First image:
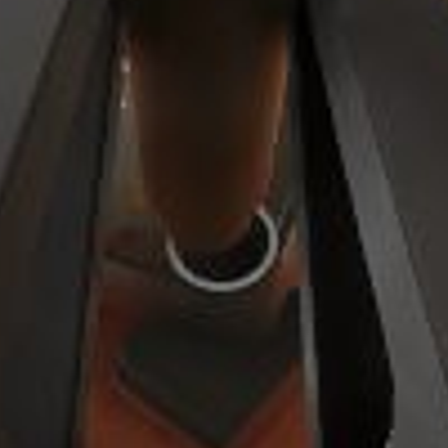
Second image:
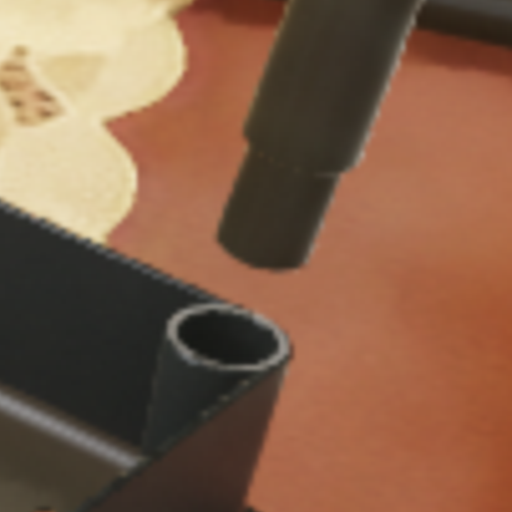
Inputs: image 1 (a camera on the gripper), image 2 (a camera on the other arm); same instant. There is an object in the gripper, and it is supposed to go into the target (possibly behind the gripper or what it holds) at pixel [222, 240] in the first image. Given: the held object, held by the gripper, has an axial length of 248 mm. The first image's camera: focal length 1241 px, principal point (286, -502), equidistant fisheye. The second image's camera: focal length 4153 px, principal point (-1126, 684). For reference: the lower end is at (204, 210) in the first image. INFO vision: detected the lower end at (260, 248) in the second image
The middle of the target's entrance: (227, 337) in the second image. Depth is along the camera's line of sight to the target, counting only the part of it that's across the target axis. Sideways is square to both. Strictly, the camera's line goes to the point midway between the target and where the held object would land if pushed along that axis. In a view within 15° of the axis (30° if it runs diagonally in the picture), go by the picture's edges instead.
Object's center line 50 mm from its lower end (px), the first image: (206, 80)
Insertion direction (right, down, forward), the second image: [0.00, 0.78, 0.62]
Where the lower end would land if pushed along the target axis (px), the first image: (211, 249)
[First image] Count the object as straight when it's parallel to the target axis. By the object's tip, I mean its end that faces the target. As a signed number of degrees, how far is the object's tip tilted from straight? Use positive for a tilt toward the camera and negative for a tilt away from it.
-6°
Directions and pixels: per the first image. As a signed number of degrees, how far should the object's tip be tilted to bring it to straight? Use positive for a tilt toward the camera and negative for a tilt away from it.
+6°
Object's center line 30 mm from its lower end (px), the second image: (330, 65)
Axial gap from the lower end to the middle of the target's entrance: 16.7 mm
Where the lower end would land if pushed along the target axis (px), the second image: (236, 345)
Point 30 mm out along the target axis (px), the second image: (271, 161)
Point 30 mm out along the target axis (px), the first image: (209, 163)
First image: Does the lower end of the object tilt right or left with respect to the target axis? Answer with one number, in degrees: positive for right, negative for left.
-3
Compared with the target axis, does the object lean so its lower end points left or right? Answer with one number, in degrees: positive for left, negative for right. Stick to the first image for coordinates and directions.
3
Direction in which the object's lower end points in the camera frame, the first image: [-0.06, 0.76, 0.64]
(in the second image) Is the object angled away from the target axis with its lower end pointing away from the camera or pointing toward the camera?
Toward
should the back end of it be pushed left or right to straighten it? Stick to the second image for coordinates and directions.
left
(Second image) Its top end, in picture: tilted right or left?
right
